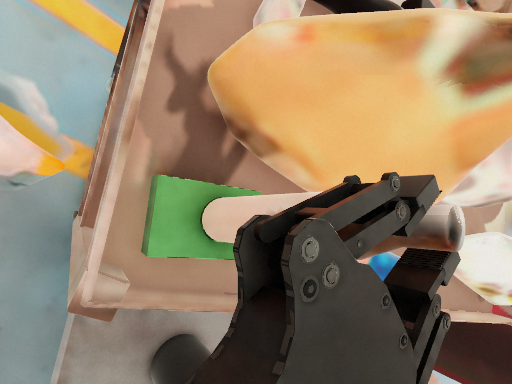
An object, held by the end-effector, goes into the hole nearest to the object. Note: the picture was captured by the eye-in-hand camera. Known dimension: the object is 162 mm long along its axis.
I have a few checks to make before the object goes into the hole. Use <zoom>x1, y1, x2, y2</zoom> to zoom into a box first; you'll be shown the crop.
<zoom>160, 180, 260, 280</zoom>
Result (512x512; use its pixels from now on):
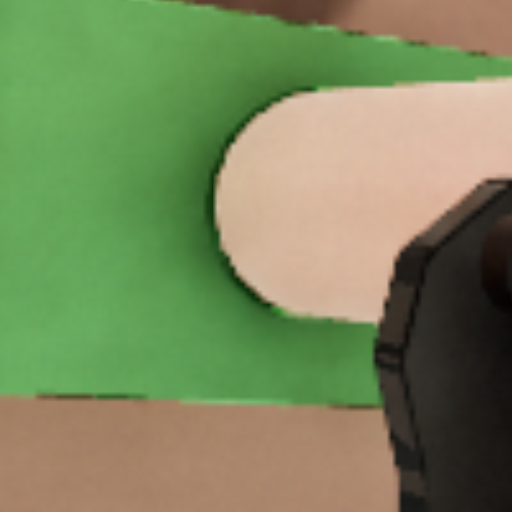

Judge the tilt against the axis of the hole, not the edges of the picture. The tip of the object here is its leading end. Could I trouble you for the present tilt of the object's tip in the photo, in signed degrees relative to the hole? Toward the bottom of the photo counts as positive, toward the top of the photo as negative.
+4°

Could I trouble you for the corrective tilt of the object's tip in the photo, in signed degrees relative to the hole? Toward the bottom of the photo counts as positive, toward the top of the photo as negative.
-4°

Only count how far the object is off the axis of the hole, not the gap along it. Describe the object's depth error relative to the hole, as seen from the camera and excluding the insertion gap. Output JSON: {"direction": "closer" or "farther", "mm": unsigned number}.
{"direction": "closer", "mm": 3.0}

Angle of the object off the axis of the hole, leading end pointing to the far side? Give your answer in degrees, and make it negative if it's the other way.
-8

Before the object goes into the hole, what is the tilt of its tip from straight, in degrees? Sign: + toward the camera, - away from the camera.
+8°
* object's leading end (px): [311, 201]
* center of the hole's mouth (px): [322, 202]
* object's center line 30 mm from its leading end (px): [430, 206]
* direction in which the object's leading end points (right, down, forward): [-0.63, 0.05, 0.77]
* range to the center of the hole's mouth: 24.5 cm
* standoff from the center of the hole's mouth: 2.5 mm
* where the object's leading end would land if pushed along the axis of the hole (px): [304, 200]
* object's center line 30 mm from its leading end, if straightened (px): [401, 216]
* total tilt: 9°
